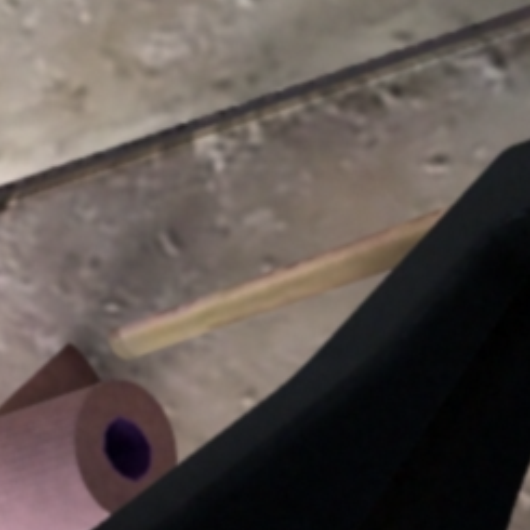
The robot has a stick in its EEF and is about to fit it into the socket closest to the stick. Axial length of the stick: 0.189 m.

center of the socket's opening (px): (127, 449)
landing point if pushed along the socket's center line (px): (114, 345)
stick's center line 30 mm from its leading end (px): (317, 274)
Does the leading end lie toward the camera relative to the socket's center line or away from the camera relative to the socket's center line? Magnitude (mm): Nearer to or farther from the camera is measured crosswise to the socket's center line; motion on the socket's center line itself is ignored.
away, 3 mm
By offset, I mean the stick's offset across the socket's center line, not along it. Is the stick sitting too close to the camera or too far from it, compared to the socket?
Too far
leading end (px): (121, 343)
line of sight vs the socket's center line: 45°
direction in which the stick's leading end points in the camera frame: [-0.78, 0.33, 0.53]
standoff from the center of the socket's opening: 1 mm
